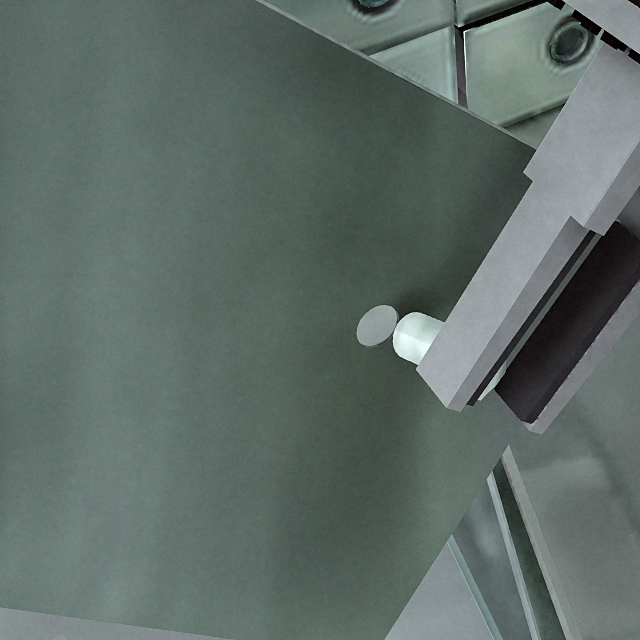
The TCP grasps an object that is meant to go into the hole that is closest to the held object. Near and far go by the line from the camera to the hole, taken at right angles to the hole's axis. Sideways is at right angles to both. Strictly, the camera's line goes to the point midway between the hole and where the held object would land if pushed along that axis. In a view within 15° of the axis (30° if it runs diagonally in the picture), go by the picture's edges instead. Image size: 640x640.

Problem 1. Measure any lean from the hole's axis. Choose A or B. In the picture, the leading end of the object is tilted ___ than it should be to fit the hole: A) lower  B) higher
A

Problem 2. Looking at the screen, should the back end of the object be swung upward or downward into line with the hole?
downward

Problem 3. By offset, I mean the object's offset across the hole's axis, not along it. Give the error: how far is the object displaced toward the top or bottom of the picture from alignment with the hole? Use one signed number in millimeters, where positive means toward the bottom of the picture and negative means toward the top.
-3.8 mm
